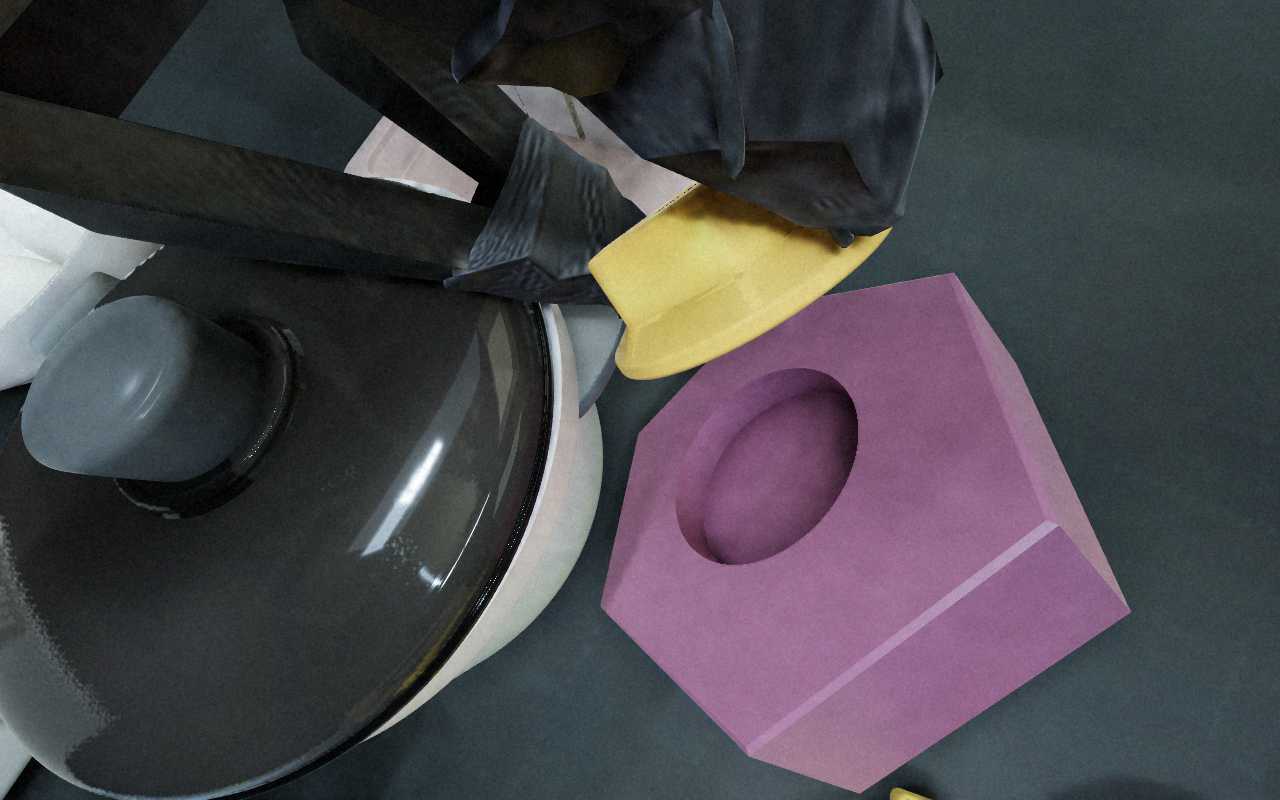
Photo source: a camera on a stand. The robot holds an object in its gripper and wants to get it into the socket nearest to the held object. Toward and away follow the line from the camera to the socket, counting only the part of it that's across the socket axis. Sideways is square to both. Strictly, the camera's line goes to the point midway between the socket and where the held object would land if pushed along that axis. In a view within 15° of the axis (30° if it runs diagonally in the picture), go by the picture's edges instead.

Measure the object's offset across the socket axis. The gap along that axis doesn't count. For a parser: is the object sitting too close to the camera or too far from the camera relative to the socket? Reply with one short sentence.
It is too close to the camera.

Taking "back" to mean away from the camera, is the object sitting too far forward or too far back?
too far forward

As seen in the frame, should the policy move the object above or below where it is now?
Below

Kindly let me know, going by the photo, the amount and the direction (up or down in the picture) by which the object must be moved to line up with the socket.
Down, 16 mm

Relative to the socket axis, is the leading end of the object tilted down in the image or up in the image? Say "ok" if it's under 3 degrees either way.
Down

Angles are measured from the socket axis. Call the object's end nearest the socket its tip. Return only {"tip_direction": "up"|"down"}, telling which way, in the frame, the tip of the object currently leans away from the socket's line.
{"tip_direction": "down"}

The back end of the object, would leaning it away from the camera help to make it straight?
No

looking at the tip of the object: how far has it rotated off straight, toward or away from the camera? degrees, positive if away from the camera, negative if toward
-10°

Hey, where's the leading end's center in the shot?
x=744, y=291

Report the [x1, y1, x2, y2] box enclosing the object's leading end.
[623, 203, 900, 382]

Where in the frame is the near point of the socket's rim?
x=814, y=526

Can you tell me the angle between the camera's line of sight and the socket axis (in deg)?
50 degrees

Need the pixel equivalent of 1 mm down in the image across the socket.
5.9

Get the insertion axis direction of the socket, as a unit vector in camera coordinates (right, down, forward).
[0.73, 0.53, 0.43]

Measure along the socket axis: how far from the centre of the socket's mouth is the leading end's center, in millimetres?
28 mm

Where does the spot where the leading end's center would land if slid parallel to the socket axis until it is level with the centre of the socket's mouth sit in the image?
x=866, y=413

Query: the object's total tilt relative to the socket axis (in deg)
18 degrees
